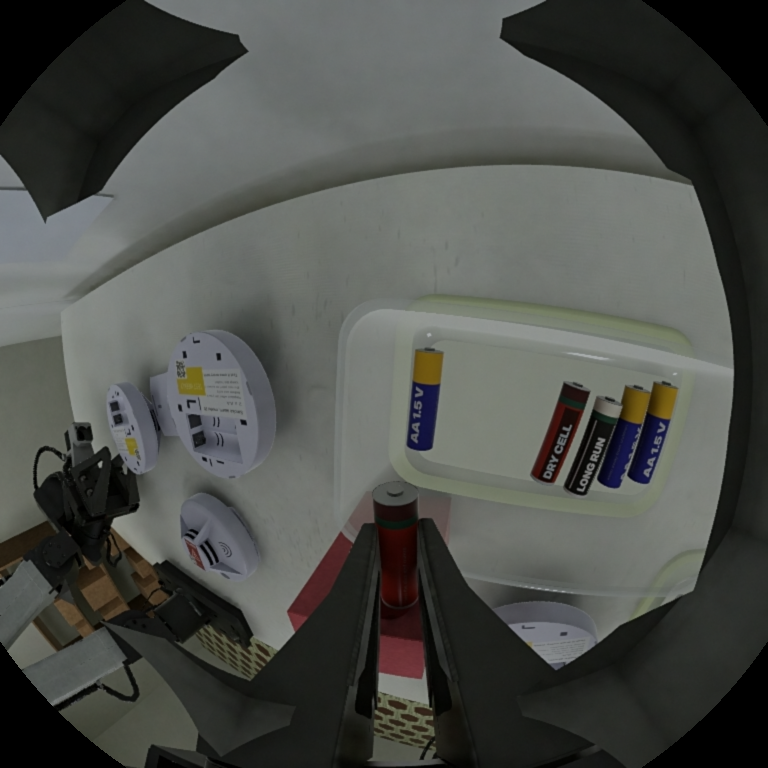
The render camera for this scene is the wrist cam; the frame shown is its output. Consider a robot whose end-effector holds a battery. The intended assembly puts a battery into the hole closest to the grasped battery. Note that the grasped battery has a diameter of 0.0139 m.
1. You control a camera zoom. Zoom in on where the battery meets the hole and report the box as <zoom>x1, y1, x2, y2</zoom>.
<zoom>300, 470, 460, 630</zoom>
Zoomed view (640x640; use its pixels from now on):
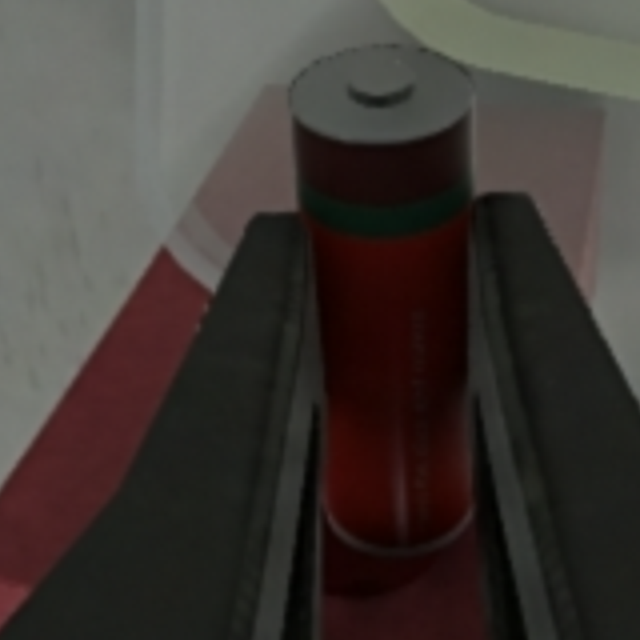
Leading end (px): (399, 503)
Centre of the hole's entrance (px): (355, 531)
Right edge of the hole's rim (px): (446, 526)
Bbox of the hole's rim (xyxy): [266, 469, 446, 598]
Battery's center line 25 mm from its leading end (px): (392, 322)
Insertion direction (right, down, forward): [0.05, 0.98, 0.20]
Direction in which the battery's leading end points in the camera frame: [0.05, 0.97, 0.22]
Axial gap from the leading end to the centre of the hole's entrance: 1 mm
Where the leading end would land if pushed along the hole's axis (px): (400, 508)

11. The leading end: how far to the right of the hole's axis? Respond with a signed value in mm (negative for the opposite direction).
+4

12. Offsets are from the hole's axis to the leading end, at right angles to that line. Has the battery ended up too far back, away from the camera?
Yes

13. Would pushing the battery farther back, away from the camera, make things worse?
Yes
